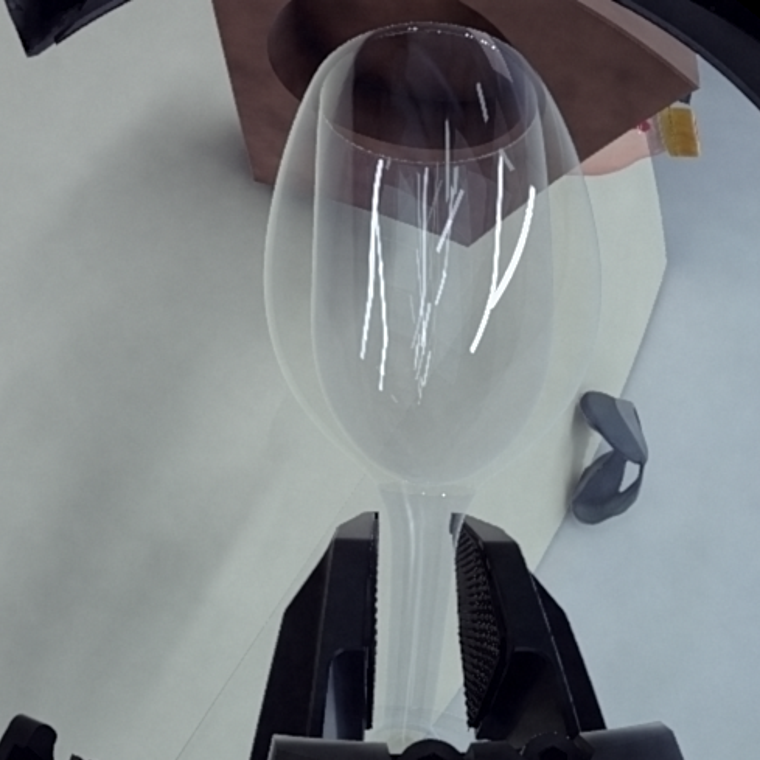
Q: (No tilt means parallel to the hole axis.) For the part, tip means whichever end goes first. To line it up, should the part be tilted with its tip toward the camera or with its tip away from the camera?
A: Tilt it 5.8° with its tip toward the camera.
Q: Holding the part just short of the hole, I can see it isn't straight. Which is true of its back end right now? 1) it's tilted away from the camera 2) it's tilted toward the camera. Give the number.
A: 2
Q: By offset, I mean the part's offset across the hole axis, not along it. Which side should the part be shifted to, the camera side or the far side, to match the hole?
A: The far side, 2.9 mm.
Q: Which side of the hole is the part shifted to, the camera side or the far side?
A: The camera side, 2.9 mm.
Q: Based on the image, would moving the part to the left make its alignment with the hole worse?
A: No
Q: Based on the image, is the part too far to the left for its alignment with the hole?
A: No
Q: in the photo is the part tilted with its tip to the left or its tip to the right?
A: left
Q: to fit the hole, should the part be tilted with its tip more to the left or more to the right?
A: right
